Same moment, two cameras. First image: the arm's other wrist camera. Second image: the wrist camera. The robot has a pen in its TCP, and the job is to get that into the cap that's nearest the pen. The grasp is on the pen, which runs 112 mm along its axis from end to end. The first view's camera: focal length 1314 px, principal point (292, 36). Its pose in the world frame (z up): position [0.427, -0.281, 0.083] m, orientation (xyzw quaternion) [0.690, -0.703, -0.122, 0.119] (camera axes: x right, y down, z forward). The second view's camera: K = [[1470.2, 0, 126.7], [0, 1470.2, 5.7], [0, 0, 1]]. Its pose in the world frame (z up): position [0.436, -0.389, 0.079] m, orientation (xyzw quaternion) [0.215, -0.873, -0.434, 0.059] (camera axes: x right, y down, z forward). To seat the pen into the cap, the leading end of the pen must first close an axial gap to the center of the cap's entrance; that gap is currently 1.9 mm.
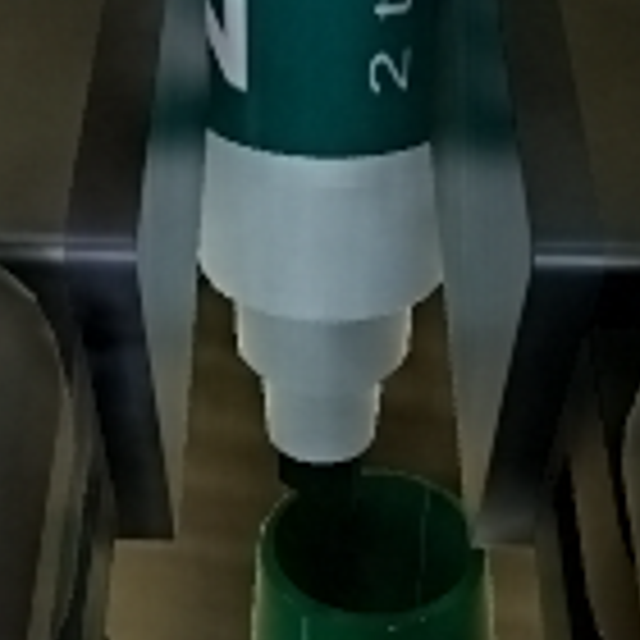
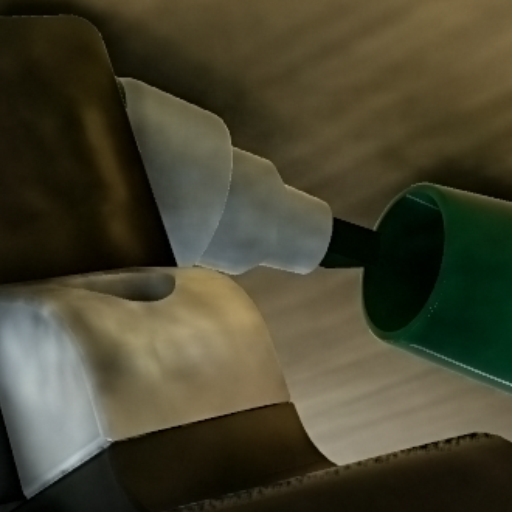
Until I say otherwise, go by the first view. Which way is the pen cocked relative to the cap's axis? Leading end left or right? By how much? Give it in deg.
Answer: 1° left
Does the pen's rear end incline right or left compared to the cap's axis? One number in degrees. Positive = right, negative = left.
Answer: +1
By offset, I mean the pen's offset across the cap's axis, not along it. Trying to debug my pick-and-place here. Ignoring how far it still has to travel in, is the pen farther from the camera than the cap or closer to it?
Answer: Farther
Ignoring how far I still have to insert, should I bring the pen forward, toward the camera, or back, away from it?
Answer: I should bring it forward.
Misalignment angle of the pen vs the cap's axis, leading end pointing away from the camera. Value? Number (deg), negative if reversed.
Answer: +1
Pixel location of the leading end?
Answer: (334, 503)
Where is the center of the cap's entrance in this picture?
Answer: (372, 539)
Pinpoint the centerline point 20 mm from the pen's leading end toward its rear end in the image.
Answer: (339, 247)
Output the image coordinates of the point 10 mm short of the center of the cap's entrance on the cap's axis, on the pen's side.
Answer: (372, 416)
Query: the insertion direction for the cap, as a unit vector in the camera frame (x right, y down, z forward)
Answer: [0.02, 0.94, 0.33]
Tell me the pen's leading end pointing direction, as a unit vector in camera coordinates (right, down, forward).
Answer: [-0.01, 0.94, 0.35]
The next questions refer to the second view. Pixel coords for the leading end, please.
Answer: (370, 252)
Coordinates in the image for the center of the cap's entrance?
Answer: (402, 260)
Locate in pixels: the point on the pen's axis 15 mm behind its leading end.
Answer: (235, 208)
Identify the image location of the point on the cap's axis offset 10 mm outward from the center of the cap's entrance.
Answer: (311, 231)
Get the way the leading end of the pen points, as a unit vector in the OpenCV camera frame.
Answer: [0.89, 0.33, 0.32]
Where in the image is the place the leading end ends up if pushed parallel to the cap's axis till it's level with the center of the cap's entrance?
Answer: (387, 258)
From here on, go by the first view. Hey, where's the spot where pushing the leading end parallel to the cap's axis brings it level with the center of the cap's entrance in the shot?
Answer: (334, 525)
